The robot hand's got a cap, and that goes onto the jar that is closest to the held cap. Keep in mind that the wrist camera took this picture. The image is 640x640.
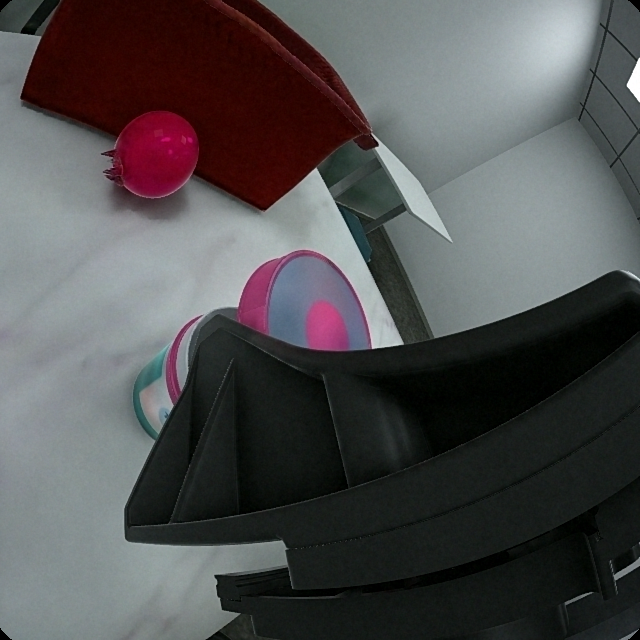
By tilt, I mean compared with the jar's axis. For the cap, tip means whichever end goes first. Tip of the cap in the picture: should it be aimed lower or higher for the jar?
lower

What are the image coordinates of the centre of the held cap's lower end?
[305, 341]

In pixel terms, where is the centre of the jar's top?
[247, 368]

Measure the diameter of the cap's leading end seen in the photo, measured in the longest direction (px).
175

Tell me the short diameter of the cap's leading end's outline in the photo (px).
111

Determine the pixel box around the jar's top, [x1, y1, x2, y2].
[185, 305, 296, 437]

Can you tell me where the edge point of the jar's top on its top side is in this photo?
[219, 306]

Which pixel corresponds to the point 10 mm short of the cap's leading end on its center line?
[324, 337]

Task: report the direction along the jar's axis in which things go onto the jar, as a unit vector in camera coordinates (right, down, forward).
[-0.75, 0.38, 0.54]

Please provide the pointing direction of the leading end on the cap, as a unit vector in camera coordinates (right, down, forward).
[-0.80, 0.22, 0.56]

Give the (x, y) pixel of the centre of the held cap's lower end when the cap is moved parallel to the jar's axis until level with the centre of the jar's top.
[248, 368]
